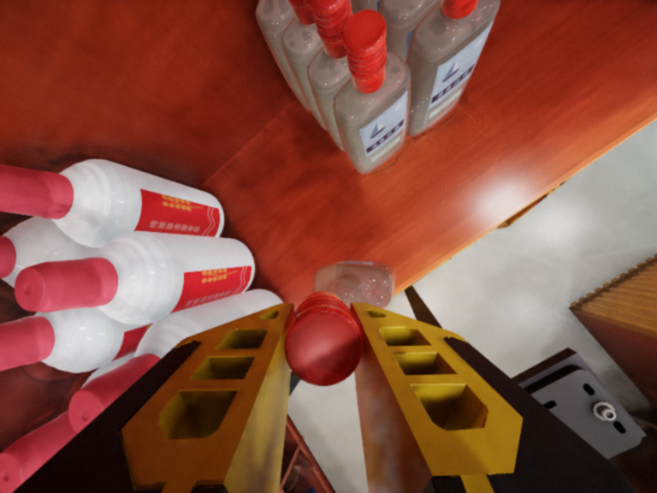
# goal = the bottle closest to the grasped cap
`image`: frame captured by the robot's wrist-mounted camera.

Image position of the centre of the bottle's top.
(339, 297)
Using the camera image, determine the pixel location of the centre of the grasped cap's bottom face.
(322, 315)
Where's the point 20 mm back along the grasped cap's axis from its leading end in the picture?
(323, 329)
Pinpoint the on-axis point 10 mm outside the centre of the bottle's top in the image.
(336, 301)
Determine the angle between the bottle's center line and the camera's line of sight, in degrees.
15
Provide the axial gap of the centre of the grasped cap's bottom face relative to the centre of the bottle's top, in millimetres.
30.9
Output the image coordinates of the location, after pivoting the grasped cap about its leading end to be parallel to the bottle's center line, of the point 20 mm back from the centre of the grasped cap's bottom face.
(307, 329)
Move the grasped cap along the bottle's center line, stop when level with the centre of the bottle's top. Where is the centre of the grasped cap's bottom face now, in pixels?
(337, 300)
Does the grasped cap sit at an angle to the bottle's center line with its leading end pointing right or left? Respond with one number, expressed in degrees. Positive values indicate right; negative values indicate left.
-16
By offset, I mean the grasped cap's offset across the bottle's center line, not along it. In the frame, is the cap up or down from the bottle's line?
It's down from the line in the frame.
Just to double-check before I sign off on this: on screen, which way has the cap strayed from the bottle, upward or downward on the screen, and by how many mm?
Downward, 1.9 mm
